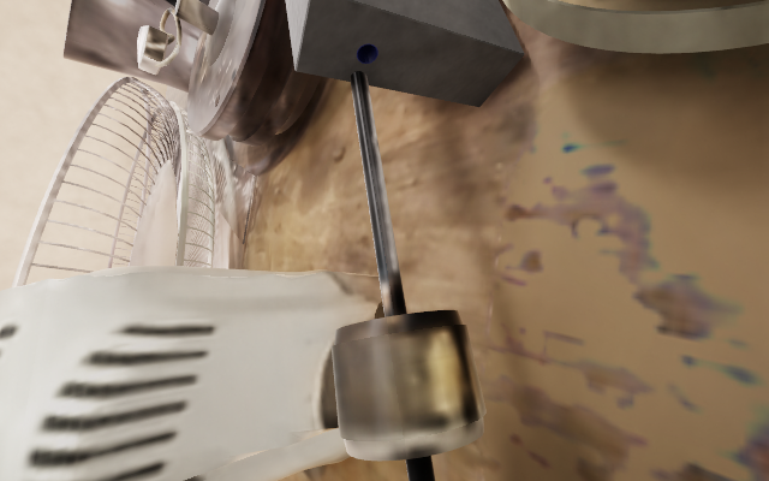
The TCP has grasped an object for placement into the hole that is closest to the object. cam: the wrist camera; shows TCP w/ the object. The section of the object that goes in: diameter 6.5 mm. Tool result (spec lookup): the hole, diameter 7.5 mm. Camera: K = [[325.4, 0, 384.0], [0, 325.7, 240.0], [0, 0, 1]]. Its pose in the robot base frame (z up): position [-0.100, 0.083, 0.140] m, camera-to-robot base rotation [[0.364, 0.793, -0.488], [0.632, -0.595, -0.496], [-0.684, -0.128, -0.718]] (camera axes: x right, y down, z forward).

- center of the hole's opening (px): [367, 54]
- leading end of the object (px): [358, 76]
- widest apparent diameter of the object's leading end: 17 px
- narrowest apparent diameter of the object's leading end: 14 px
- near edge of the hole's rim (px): [365, 45]
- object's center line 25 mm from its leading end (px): [366, 130]
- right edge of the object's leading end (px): [366, 74]
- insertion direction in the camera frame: [-0.20, -0.92, 0.35]
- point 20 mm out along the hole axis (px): [377, 94]
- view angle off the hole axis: 40 degrees
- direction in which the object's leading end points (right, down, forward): [-0.15, -0.93, 0.33]
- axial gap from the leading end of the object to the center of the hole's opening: 5.4 mm
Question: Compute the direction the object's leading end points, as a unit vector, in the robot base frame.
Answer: [-0.95, 0.30, -0.02]
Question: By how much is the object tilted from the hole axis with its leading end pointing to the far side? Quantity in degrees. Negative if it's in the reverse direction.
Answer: -1
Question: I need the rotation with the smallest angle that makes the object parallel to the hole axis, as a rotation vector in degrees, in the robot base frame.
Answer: [0, 1, 3]
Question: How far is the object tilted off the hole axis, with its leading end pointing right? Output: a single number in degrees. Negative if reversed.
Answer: 3
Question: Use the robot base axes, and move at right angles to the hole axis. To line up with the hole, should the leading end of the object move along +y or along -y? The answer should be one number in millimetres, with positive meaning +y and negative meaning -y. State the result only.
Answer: 6.2
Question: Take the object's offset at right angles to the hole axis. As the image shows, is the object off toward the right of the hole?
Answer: No
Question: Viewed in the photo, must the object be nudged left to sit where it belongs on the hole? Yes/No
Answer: No
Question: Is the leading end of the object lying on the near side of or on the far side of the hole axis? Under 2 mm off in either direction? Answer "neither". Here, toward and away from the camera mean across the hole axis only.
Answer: far side
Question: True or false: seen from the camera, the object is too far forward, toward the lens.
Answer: False
